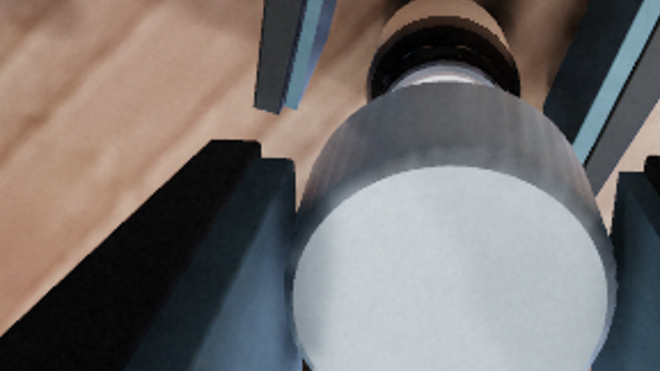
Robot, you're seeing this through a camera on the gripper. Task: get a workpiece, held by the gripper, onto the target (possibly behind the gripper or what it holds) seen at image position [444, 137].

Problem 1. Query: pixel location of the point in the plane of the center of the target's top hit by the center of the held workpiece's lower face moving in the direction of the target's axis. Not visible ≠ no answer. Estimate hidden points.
(443, 123)
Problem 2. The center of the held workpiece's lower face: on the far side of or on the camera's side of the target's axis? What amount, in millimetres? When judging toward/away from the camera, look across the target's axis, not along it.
Camera's side, 2.1 mm
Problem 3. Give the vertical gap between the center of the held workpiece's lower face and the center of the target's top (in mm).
31.4 mm
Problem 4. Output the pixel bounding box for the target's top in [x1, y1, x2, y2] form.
[381, 75, 508, 196]
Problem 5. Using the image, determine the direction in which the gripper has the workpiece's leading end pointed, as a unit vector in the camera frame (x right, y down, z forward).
[0.01, -0.46, 0.89]
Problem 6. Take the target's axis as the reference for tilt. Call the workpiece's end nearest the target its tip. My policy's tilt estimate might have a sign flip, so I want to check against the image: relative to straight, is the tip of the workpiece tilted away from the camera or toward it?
The tip is tilted toward the camera.
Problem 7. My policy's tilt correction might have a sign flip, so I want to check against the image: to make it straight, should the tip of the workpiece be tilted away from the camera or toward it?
The tip should be tilted away from the camera.
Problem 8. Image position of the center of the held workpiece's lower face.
(446, 216)
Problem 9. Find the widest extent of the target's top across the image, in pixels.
127 px
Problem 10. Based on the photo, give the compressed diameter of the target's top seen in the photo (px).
120 px
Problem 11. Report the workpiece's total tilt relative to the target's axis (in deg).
4°
